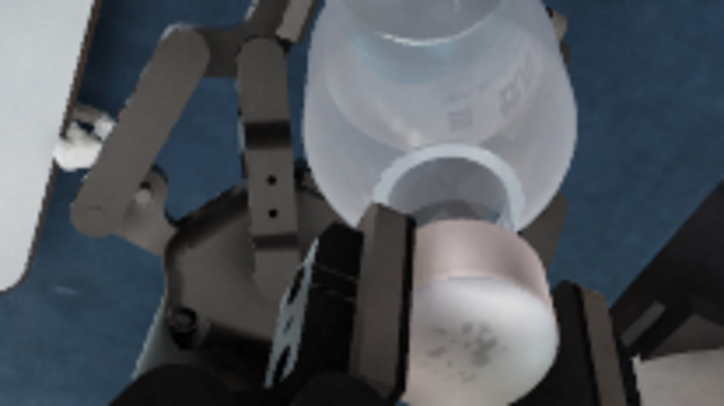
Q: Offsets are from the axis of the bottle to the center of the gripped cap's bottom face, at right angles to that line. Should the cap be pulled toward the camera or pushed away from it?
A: pushed
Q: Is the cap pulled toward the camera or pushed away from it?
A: pulled
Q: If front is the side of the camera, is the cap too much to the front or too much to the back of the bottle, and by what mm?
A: Too much to the front, 8.9 mm.
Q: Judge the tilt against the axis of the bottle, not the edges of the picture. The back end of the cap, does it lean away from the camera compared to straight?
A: No
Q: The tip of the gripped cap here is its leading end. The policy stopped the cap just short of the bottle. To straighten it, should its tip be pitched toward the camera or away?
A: Its tip should be pitched toward the camera.
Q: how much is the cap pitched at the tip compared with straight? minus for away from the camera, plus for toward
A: -5°
